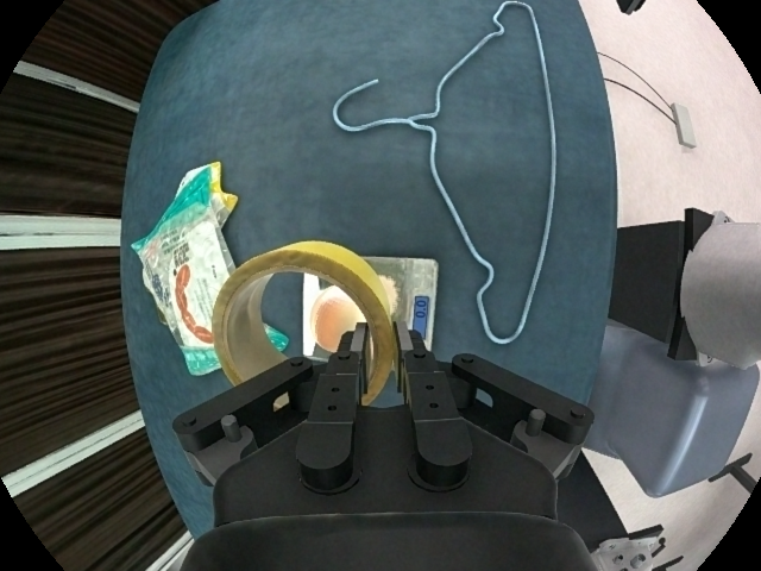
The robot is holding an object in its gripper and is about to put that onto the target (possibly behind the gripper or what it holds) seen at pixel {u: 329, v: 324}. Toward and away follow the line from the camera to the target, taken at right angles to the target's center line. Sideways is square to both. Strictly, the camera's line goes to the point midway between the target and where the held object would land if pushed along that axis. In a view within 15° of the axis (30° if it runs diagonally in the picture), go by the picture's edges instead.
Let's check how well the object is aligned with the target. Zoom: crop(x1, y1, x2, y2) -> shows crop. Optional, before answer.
crop(160, 210, 420, 470)
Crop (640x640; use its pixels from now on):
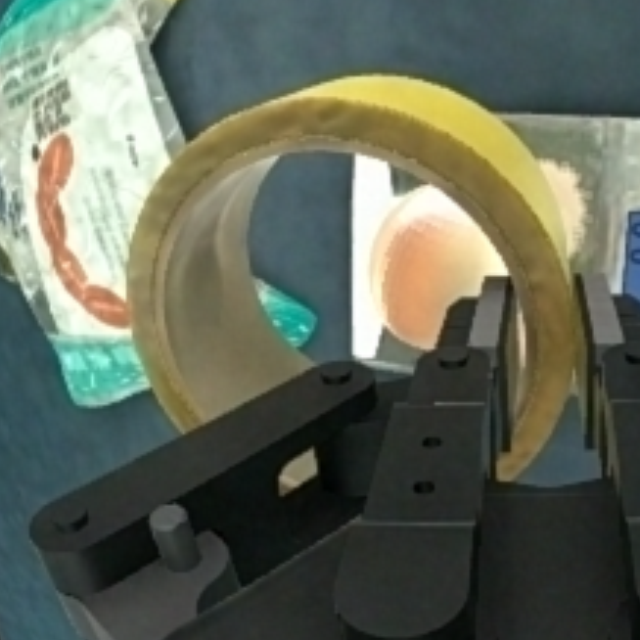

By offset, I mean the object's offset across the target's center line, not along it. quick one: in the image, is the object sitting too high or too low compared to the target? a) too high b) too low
a

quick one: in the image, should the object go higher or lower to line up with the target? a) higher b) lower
b

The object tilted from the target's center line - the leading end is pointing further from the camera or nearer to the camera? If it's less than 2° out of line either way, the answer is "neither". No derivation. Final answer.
Further

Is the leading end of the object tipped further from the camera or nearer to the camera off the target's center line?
Further

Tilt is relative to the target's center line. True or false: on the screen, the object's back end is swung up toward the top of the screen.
False

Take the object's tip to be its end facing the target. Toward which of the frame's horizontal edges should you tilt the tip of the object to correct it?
Toward the bottom edge

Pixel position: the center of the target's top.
(416, 280)

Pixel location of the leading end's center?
(382, 260)

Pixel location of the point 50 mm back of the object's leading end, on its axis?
(335, 336)

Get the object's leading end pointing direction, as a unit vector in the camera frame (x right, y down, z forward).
[0.00, -0.23, 0.97]

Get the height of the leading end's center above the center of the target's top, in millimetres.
22.8 mm

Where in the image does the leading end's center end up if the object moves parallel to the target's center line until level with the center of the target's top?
(413, 245)

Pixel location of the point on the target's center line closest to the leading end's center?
(385, 299)
